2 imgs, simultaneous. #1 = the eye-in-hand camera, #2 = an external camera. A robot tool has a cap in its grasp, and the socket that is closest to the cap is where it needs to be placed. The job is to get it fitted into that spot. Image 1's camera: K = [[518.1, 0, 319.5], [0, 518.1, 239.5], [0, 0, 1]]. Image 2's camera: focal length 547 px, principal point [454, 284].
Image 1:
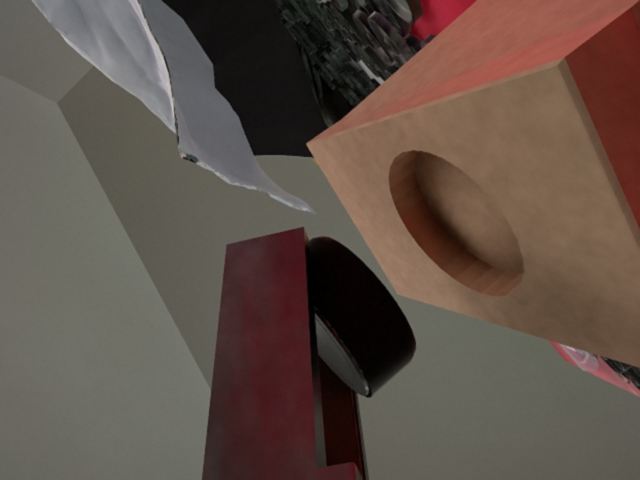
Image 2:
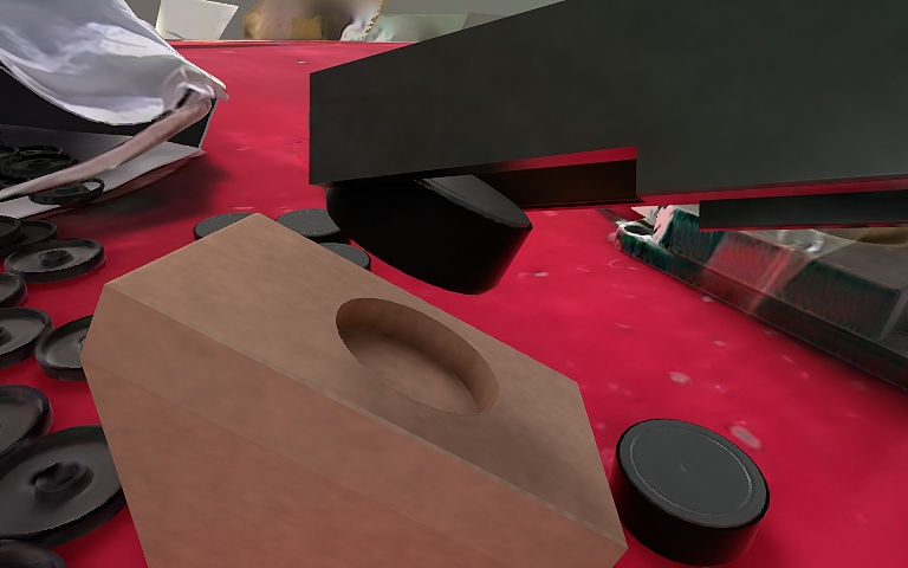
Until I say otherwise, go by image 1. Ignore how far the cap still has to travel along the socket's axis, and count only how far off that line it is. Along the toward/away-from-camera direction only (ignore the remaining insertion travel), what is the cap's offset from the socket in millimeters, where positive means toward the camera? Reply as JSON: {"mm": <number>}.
{"mm": -13.0}
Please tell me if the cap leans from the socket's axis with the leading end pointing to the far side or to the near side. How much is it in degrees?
near side, 0.3 deg
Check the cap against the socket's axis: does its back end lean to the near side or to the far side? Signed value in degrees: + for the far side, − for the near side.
0.3
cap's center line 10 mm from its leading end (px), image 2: [437, 194]
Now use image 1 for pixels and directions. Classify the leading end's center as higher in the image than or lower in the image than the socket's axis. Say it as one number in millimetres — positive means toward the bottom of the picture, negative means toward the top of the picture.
0.0
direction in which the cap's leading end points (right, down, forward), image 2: [-0.47, 0.82, 0.31]
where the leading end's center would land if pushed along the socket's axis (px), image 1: [429, 242]
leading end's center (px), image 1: [363, 296]
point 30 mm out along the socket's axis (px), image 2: [494, 224]
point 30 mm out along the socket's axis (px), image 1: [342, 313]
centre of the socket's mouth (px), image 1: [449, 226]
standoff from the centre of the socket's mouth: 20.6 mm
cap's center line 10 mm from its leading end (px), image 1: [329, 323]
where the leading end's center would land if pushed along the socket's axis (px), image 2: [363, 333]
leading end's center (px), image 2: [411, 242]
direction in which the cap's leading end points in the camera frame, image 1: [0.77, -0.58, 0.27]
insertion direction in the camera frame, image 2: [-0.48, 0.82, 0.31]
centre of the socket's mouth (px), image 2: [420, 350]
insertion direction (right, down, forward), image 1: [0.77, -0.58, 0.27]
